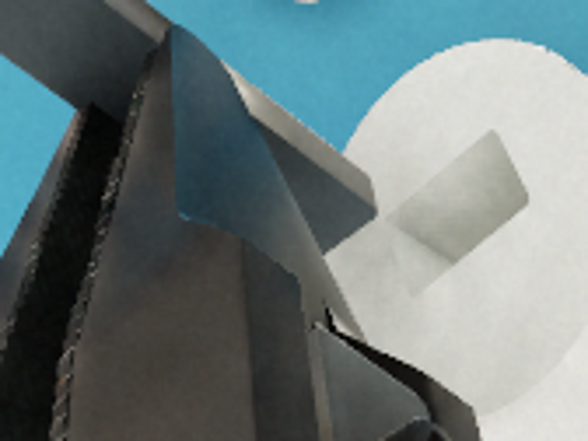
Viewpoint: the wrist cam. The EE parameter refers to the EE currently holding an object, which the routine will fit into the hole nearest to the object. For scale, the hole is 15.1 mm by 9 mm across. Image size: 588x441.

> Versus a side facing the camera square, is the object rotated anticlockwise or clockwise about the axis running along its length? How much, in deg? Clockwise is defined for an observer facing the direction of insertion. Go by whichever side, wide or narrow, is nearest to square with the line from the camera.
34 degrees clockwise
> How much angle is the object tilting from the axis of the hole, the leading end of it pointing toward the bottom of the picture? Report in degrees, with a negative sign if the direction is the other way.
+4
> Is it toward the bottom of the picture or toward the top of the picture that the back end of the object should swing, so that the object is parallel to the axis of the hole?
down
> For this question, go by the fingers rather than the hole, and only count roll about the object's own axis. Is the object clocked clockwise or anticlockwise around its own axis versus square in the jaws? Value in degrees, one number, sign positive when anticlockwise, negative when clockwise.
-1
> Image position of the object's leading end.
[339, 226]
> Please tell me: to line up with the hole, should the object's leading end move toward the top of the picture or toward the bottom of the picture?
up
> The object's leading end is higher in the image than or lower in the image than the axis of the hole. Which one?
lower
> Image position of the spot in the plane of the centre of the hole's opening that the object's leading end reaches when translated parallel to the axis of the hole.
[390, 257]
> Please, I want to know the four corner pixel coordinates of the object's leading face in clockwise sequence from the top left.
[295, 236], [376, 178], [385, 215], [300, 275]
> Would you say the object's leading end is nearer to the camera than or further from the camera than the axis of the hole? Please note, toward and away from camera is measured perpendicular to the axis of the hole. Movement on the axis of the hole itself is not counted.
further
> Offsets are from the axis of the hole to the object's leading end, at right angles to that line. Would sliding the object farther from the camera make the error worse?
Yes
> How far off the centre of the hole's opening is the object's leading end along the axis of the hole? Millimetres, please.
7.4 mm
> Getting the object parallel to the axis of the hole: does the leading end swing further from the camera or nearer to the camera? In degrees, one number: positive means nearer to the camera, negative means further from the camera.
-3
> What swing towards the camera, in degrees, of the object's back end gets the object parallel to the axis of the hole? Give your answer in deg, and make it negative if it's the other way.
+3
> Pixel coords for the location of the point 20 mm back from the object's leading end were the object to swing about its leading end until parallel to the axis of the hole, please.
[184, 133]
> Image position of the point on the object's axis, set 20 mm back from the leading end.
[188, 114]
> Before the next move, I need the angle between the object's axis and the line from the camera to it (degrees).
51
